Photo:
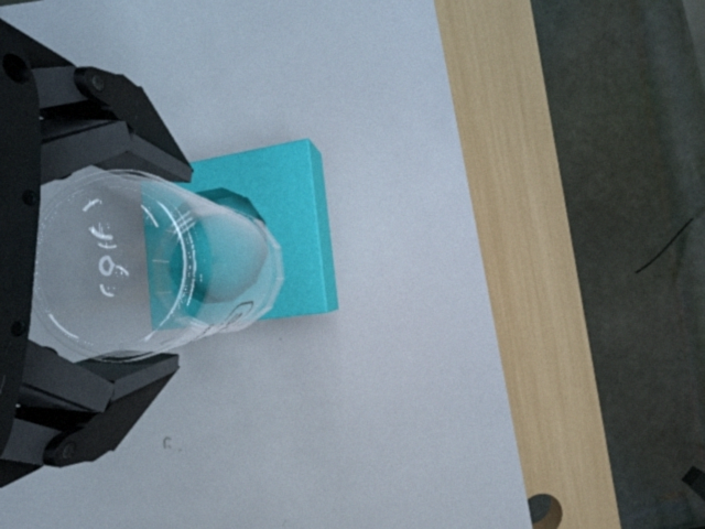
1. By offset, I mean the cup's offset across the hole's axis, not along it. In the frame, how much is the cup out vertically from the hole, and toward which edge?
14.8 mm, toward the bottom edge
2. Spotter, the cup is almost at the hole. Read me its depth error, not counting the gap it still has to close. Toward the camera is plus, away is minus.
+14.1 mm
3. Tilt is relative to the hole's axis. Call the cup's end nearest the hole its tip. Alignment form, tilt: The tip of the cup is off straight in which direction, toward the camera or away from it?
The tip is off straight by 8° away from the camera.
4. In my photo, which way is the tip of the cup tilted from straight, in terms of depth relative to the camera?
Away from the camera
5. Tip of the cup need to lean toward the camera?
Yes
